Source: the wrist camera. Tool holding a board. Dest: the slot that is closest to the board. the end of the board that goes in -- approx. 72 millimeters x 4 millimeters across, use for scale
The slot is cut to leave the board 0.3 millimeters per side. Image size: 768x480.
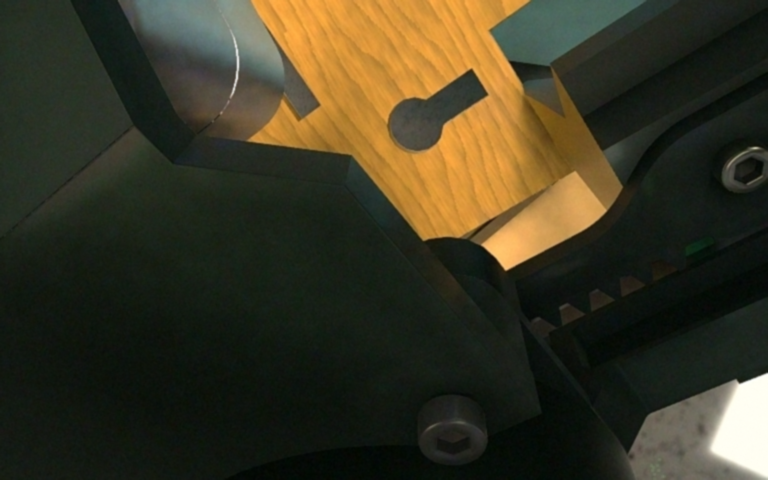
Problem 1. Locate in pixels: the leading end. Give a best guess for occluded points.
[456, 237]
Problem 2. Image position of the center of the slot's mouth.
[464, 242]
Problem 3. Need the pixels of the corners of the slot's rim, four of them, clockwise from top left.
[385, 306], [550, 168], [552, 170], [384, 311]
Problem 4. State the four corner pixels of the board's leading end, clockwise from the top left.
[357, 293], [572, 168], [574, 171], [354, 298]
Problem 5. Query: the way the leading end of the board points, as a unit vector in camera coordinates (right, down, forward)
[0.56, 0.81, 0.17]
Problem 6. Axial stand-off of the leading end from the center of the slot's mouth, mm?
9.8 mm
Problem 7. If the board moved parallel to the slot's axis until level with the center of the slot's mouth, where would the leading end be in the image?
[479, 263]
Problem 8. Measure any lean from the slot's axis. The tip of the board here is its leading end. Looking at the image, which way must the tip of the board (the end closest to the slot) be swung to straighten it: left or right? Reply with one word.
right
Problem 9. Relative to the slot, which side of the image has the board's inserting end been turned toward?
Left
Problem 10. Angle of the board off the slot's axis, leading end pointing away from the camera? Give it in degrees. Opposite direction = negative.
1.5
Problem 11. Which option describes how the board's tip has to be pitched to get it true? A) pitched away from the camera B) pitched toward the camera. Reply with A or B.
B
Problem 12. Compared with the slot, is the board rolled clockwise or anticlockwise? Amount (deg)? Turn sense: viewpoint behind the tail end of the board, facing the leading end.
7.3° clockwise
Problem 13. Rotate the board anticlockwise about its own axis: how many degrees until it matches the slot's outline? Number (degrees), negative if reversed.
7.3
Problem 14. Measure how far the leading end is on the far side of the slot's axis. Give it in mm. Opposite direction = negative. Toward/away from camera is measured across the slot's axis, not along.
-32.0
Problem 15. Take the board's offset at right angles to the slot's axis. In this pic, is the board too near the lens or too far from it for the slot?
Too near
